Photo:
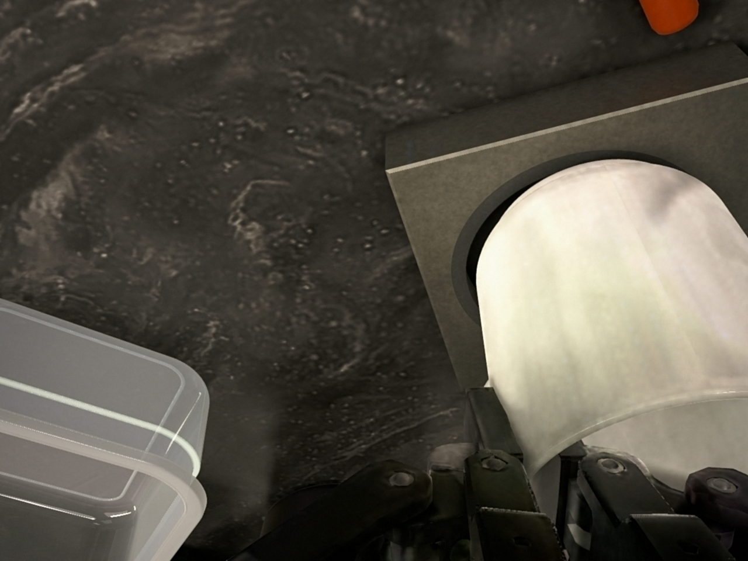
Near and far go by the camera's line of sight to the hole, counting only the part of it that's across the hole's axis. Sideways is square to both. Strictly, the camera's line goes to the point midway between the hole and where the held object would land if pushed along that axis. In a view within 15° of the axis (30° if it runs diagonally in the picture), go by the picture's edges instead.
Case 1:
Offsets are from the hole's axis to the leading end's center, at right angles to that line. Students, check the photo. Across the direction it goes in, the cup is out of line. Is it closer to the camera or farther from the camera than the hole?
Closer
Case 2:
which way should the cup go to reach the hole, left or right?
left
